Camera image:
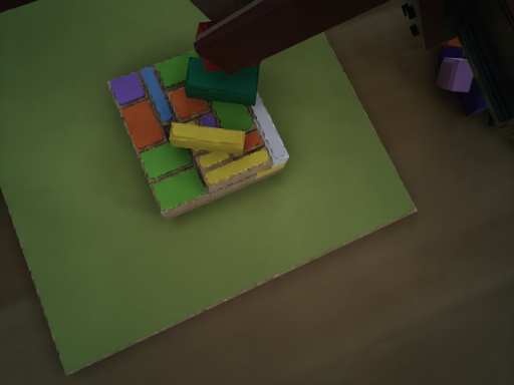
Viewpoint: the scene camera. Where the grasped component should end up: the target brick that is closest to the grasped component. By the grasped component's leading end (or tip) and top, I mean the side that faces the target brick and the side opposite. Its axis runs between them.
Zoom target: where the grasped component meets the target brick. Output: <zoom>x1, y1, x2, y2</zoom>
<zoom>160, 10, 300, 150</zoom>
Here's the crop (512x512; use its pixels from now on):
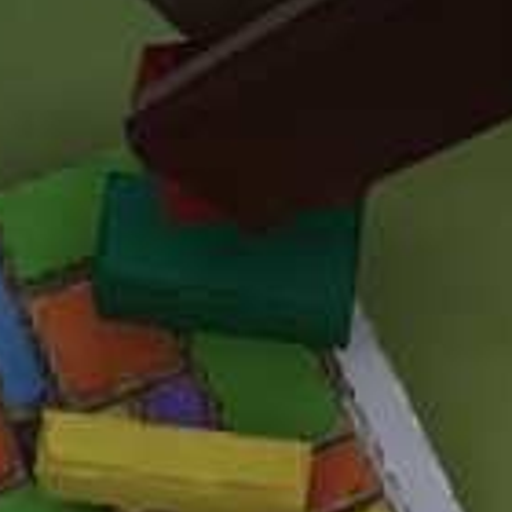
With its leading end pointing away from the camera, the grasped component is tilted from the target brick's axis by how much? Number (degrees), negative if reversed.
-5
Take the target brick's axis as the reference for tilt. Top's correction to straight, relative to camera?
5° toward the camera.
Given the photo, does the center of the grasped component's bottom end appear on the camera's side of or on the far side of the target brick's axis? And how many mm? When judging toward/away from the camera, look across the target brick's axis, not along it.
5.2 mm to the far side
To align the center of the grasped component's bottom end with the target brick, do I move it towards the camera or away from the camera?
Towards
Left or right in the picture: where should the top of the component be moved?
Left
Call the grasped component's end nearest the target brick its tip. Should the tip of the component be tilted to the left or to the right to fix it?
The tip should be tilted to the right.
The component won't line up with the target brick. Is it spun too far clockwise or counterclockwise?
It's spun 24° too far counterclockwise.
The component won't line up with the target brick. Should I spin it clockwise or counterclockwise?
Spin it 24° clockwise.
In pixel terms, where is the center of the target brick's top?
(229, 237)
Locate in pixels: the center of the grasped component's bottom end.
(248, 153)
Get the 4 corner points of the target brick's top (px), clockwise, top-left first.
(113, 169), (357, 201), (345, 306), (97, 274)
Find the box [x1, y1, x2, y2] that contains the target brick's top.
[97, 169, 357, 306]
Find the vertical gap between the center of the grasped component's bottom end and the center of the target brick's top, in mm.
9.8
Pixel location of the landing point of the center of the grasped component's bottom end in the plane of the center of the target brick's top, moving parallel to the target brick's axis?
(248, 197)
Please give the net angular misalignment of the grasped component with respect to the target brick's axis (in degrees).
15
